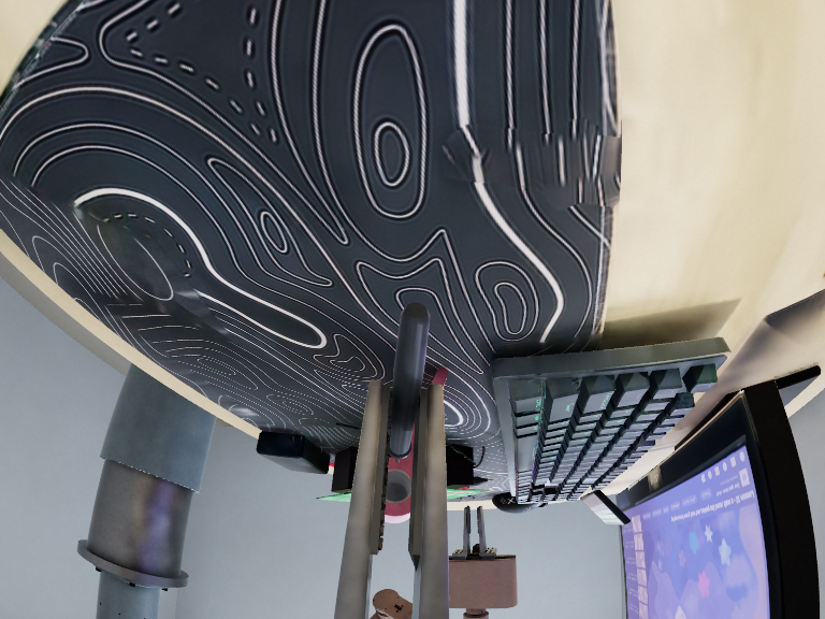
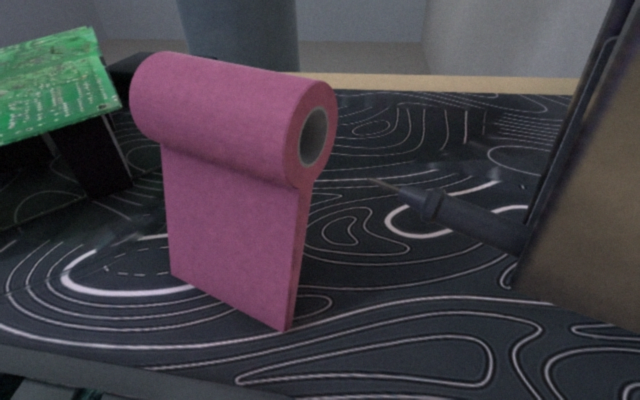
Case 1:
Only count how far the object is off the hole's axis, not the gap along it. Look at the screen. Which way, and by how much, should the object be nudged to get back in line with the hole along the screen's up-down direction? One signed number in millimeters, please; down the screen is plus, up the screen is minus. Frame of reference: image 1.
+8.2 mm
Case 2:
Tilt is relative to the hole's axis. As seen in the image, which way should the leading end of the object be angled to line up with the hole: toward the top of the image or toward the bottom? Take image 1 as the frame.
top
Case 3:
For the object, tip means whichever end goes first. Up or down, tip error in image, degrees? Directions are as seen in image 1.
Down 6.8°
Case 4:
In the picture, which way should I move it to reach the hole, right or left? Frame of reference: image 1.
left
